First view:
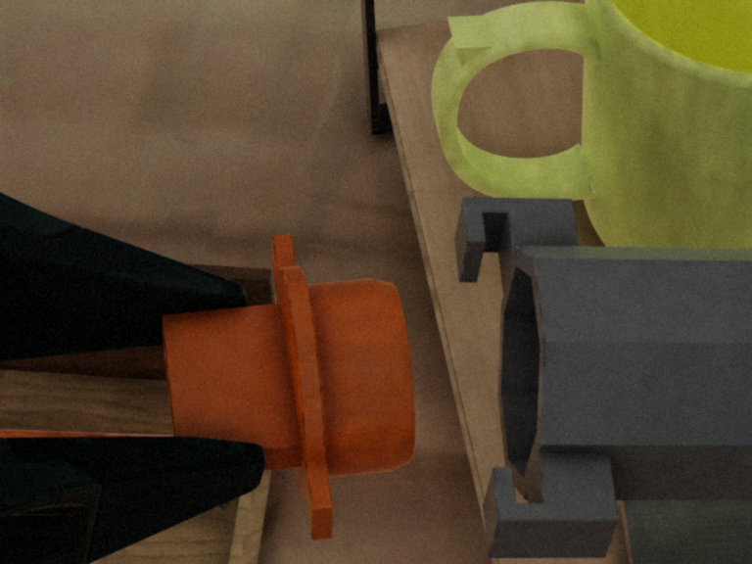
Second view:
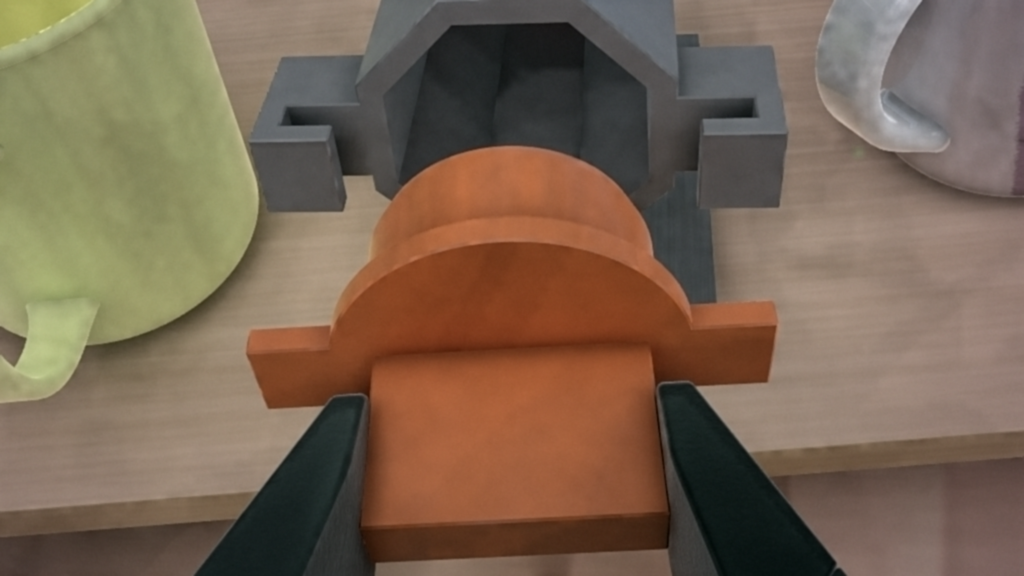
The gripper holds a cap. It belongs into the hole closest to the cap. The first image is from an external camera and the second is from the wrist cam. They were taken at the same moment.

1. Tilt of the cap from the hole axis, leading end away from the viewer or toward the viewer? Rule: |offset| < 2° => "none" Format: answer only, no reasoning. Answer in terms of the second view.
Toward

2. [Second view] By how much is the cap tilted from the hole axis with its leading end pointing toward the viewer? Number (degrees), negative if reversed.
4

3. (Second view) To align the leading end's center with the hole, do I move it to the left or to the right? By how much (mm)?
0 mm

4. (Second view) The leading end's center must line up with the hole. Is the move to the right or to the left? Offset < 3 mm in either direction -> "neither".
neither

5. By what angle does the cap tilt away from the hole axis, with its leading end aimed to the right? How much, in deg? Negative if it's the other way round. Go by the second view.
-5

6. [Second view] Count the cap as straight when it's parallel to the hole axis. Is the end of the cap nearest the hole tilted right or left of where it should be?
left
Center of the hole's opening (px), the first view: (519,371)
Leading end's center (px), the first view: (401,372)
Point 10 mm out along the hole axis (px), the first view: (470,370)
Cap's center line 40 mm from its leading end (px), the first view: (199,392)
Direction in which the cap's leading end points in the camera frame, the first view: [0.99, -0.10, 0.11]
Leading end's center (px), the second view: (510,243)
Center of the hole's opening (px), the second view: (518,139)
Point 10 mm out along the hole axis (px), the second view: (514,179)
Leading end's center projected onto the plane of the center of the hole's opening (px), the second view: (521,140)
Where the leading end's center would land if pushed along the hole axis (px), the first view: (519,373)
